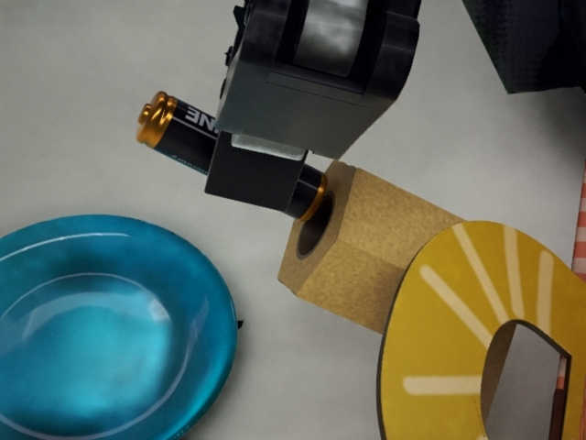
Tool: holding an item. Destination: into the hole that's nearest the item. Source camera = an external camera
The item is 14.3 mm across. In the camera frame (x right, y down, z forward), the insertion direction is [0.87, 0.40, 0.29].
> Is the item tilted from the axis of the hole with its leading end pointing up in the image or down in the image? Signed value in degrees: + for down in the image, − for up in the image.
1

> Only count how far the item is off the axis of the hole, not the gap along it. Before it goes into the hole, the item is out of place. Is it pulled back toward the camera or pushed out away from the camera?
Pushed out

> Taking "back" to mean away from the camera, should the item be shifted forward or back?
forward

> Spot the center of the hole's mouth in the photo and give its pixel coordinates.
(315, 225)

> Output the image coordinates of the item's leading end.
(315, 198)

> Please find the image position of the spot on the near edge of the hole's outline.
(324, 230)

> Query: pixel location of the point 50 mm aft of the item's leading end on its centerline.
(142, 112)

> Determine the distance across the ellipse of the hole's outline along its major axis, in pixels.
66 px

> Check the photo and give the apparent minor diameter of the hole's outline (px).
21 px

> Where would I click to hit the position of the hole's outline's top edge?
(329, 194)

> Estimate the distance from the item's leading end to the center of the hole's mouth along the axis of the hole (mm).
2 mm

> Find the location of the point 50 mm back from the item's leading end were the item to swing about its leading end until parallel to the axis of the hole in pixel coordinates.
(140, 116)

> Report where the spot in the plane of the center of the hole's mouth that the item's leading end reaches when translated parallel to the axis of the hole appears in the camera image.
(320, 201)
